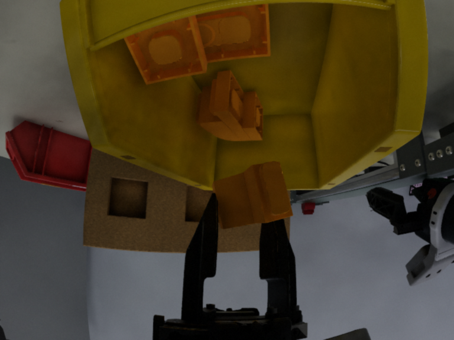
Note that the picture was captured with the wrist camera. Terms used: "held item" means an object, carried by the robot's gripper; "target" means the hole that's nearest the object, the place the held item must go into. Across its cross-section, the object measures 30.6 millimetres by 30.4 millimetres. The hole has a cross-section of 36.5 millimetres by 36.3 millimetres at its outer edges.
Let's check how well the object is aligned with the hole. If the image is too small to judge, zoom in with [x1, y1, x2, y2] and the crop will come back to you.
[150, 100, 310, 260]
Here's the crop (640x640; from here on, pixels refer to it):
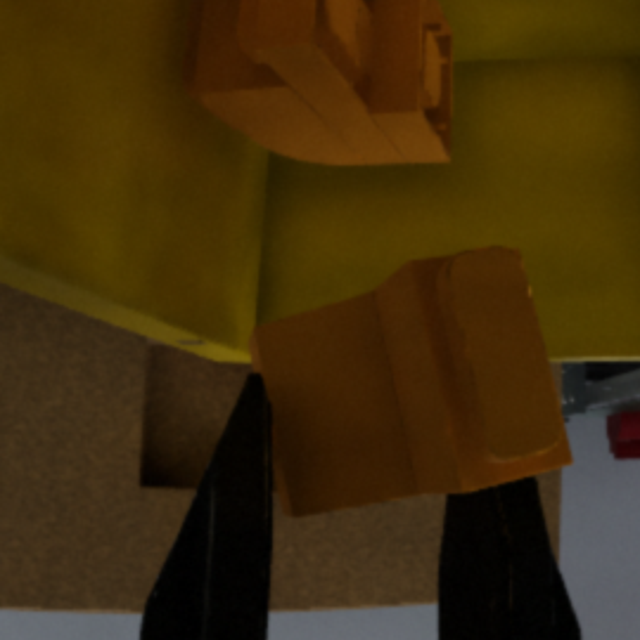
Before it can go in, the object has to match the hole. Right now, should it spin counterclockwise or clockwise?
clockwise
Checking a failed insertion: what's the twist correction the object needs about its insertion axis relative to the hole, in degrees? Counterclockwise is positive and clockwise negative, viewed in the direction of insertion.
-13°
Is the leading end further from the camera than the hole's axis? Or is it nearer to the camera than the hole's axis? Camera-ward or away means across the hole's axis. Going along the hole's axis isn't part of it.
further
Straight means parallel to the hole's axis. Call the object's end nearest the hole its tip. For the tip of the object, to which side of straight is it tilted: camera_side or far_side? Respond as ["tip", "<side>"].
["tip", "far_side"]
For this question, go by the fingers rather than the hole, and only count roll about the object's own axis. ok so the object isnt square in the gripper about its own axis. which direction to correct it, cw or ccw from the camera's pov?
cw
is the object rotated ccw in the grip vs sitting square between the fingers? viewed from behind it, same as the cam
yes
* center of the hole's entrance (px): [215, 417]
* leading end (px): [352, 410]
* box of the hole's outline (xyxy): [139, 337, 288, 493]
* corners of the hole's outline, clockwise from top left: [147, 337], [288, 350], [282, 493], [139, 488]
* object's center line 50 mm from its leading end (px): [445, 363]
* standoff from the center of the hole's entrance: 70 mm
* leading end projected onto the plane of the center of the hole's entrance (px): [227, 421]
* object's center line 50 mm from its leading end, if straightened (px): [535, 392]
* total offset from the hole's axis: 3 mm
